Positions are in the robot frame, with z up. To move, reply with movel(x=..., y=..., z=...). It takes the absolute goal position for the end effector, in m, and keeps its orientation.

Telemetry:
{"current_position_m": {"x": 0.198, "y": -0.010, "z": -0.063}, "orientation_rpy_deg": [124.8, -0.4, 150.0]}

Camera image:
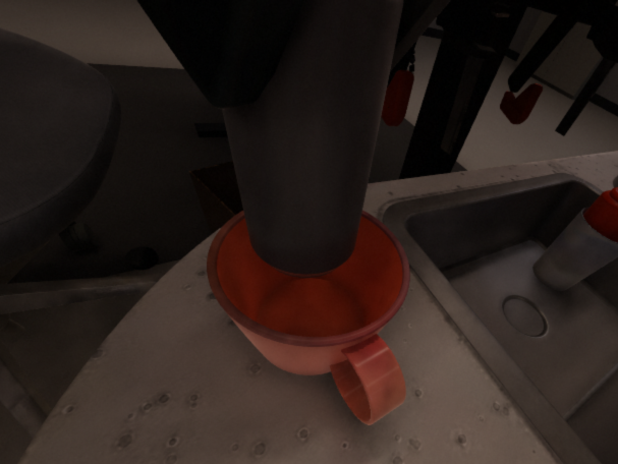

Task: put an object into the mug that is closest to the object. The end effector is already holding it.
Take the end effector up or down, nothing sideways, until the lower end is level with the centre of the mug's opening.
movel(x=0.198, y=-0.010, z=-0.064)

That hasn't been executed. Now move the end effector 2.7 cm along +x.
movel(x=0.225, y=-0.010, z=-0.063)

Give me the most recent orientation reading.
[124.8, -0.4, 150.0]
